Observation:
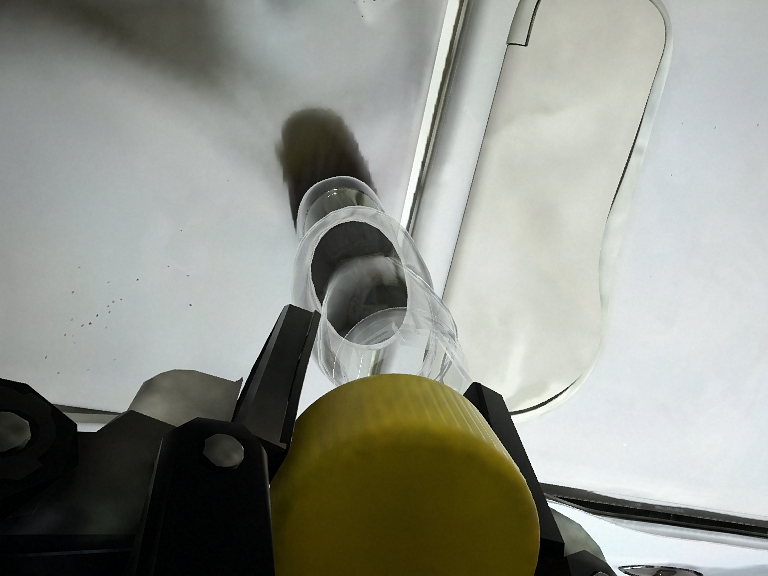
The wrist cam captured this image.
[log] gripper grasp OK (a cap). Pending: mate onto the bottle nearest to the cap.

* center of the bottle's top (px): (413, 402)
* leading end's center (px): (388, 480)
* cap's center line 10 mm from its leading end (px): (398, 525)
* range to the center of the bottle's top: 10.7 cm
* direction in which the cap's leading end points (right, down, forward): [-0.13, -0.20, 0.97]
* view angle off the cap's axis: 34°
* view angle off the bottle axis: 27°
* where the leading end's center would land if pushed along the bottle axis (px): (368, 396)
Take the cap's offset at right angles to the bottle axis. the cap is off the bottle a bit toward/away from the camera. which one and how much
toward, 5 mm
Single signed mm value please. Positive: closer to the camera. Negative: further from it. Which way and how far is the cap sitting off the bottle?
5
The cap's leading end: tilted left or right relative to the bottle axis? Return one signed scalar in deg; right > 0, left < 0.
0
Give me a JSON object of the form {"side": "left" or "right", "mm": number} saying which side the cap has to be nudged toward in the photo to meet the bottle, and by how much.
{"side": "right", "mm": 9}
